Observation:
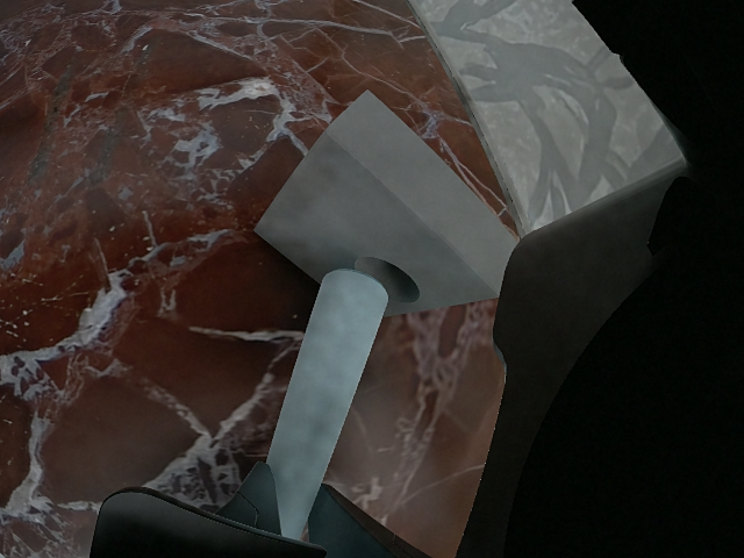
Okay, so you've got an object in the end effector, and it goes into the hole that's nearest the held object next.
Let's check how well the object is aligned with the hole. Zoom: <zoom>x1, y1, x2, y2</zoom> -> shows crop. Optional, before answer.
<zoom>150, 120, 570, 540</zoom>
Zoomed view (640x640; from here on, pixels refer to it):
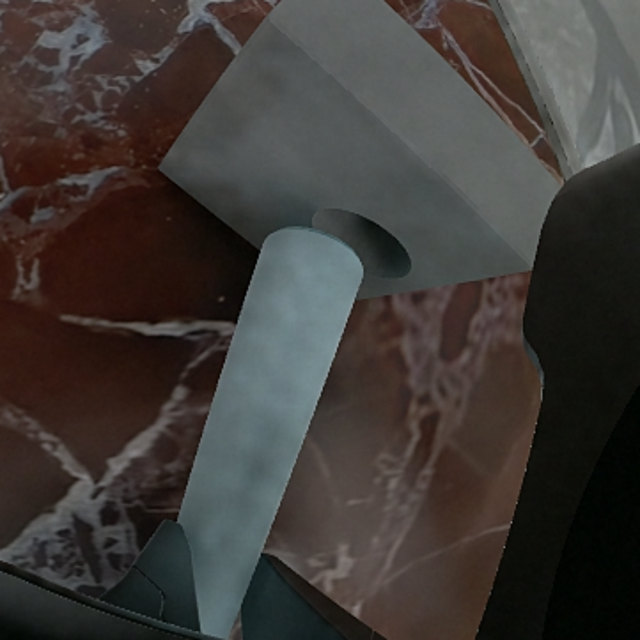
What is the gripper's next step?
Tilt the object's rear end 11° to the left and 8° further from the camera, pivoting on its leading end. Shift the object 9.2 mm to the right and 8.5 mm nearer to the camera. Then push it straight in.
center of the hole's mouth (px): (360, 245)
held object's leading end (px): (316, 251)
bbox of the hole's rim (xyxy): [312, 208, 411, 278]
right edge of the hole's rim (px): (408, 273)
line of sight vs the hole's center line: 64°
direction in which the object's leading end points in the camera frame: [0.26, -0.80, 0.54]
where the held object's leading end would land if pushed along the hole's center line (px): (323, 239)
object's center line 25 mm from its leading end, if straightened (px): (268, 328)
